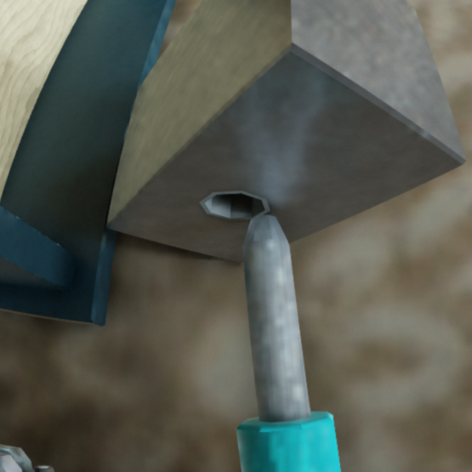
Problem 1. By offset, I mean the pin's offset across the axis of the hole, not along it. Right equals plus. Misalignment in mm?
6.0 mm

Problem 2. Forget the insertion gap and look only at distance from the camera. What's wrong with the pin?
Too far from the camera.

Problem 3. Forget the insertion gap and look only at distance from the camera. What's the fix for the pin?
Move it toward the camera.

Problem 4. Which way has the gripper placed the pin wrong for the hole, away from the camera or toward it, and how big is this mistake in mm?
Away from the camera, 1.6 mm.

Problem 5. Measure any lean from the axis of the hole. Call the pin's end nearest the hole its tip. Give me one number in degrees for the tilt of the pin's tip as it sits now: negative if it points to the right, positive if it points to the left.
+5°

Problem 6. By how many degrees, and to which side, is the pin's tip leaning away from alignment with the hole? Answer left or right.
5 degrees, left
